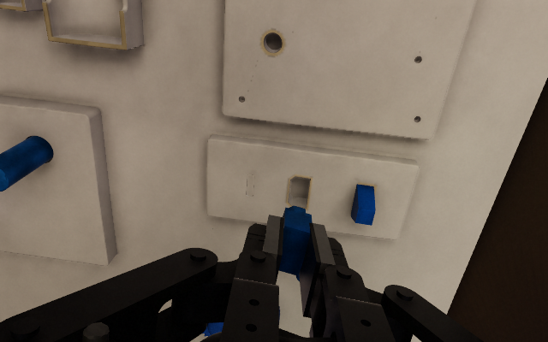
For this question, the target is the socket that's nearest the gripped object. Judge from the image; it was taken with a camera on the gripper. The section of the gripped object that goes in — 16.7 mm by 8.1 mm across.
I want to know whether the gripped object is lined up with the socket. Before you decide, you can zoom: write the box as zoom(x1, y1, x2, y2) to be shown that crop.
zoom(200, 120, 390, 310)
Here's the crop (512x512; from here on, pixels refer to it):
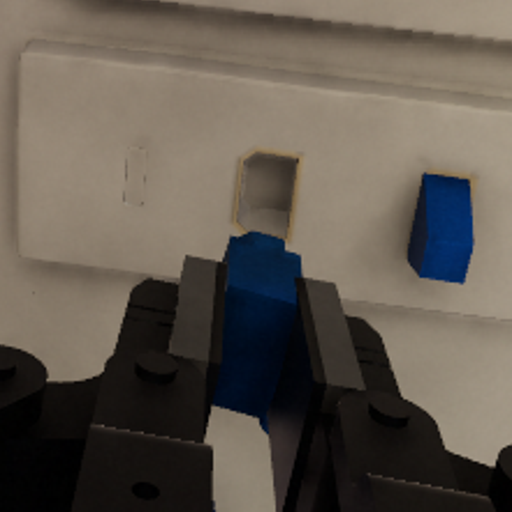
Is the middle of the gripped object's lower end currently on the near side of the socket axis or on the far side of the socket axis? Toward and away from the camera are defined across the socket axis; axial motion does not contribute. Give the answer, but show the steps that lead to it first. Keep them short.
Leading end at (248, 274), socket at (266, 196)
Gap along the axis ≈ 40.3 mm
Pushed straight in, it lands at (258, 166)
Its miss has a component of 28.8 px to the near side
Scale that way ≈ 4.12 px/mm
Offset = 28.8 / 4.12 = 7.0 mm
Answer: near side
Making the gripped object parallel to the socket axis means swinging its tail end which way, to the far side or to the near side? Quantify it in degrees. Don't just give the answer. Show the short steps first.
Leading end at (248, 274)
20 mm back along its center line: (247, 333)
If it were straight, that would be at (241, 345)
The difference has a component of 11.7 px to the near side
At about 5.1 px/mm, that's 11.7 / 5.1 = 2.3 mm
Its tail end leans asin(2.3 / 20) = 7° that way, so its leading end points to the far side
Answer: far side, 7 deg
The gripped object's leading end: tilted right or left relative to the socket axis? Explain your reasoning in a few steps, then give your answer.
Leading end at (248, 274)
20 mm back along its center line: (247, 333)
If it were straight, that would be at (241, 345)
The difference has a component of 5.1 px right
At about 6.4 px/mm, that's 5.1 / 6.4 = 0.8 mm
Its tail end leans asin(0.8 / 20) = 2° that way, so its leading end points left
Answer: left
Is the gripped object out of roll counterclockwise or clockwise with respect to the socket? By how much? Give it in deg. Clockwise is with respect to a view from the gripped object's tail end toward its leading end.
clockwise, 11 deg
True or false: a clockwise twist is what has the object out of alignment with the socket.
True
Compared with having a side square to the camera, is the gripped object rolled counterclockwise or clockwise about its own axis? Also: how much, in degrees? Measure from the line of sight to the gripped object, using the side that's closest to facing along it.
clockwise, 16 deg
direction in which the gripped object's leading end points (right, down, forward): [0.05, -0.34, 0.94]
